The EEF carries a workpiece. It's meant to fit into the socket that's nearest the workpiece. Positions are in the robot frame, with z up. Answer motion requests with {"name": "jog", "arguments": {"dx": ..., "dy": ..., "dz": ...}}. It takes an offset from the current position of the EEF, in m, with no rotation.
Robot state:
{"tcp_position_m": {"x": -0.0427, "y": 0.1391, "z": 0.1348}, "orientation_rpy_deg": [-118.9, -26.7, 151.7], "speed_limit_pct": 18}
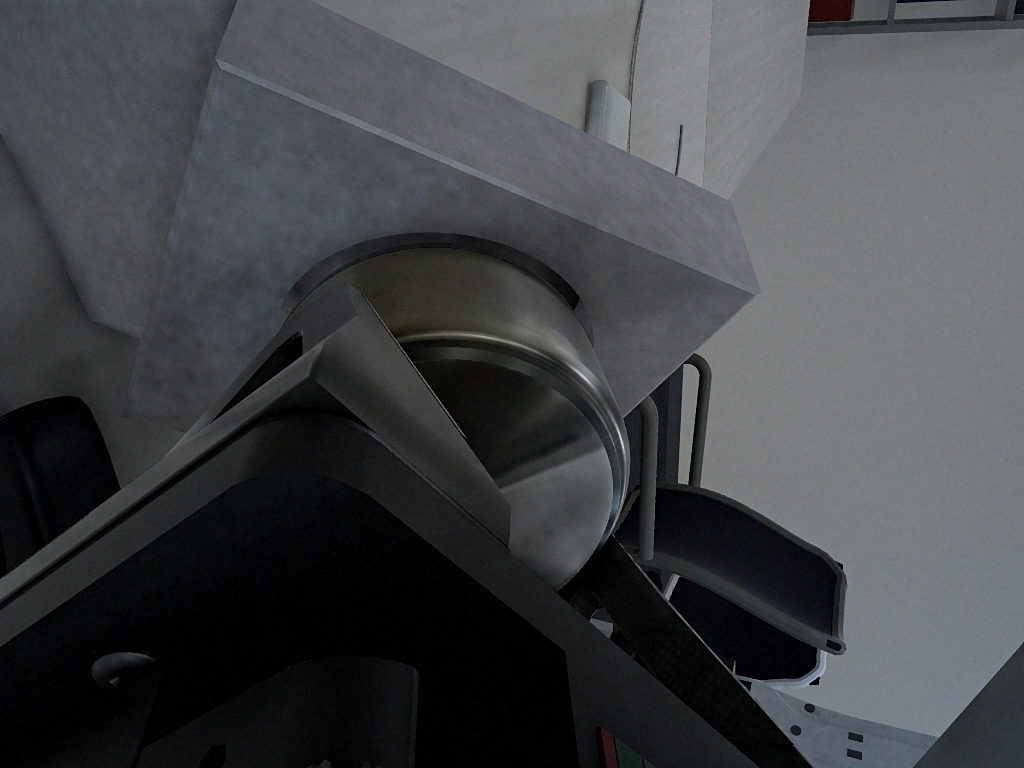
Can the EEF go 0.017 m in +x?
{"name": "jog", "arguments": {"dx": 0.0170, "dy": 0.0000, "dz": 0.0000}}
